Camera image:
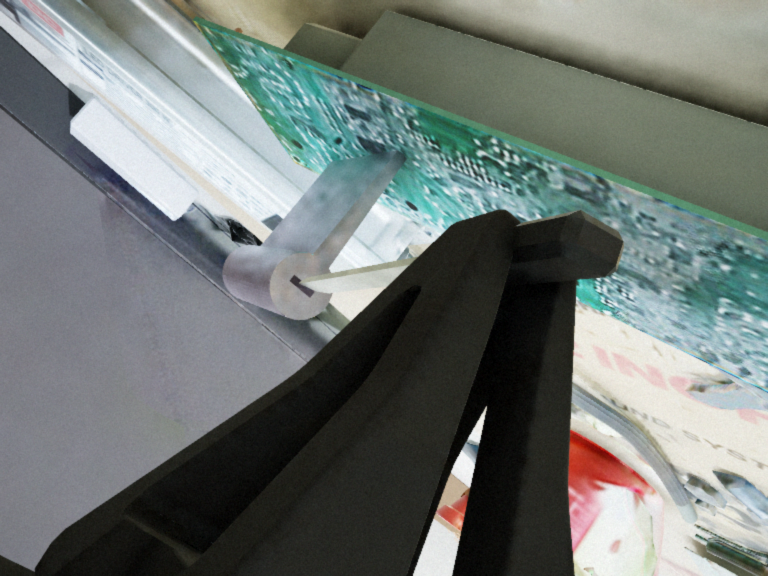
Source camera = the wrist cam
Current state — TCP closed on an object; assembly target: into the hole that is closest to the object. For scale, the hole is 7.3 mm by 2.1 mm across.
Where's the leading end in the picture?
[308, 287]
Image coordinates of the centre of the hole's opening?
[302, 286]
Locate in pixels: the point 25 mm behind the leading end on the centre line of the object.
[342, 281]
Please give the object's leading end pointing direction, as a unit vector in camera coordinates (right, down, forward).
[-0.40, 0.05, 0.91]
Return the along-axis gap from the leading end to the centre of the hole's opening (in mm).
3
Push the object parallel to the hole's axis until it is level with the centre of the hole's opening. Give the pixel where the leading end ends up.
[303, 285]
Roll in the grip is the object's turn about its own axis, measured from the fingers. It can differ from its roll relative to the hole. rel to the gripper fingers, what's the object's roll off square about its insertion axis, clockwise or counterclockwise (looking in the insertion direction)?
counterclockwise
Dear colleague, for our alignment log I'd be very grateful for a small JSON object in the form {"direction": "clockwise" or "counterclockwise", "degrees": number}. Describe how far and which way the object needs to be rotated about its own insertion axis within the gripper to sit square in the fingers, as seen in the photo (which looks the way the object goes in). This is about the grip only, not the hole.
{"direction": "clockwise", "degrees": 11}
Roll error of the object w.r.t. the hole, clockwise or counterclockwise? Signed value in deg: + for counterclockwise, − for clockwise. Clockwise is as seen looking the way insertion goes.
14
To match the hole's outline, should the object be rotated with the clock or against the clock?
with
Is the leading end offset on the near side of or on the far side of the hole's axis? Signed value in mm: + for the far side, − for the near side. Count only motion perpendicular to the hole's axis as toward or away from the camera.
0
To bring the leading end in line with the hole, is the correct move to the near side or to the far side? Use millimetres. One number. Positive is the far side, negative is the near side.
0
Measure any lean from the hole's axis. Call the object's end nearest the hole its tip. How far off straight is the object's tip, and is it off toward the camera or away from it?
4°, away from the camera
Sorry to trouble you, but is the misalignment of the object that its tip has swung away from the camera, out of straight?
Yes
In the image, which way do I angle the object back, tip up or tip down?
Tip up
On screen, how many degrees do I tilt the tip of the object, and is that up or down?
7°, up
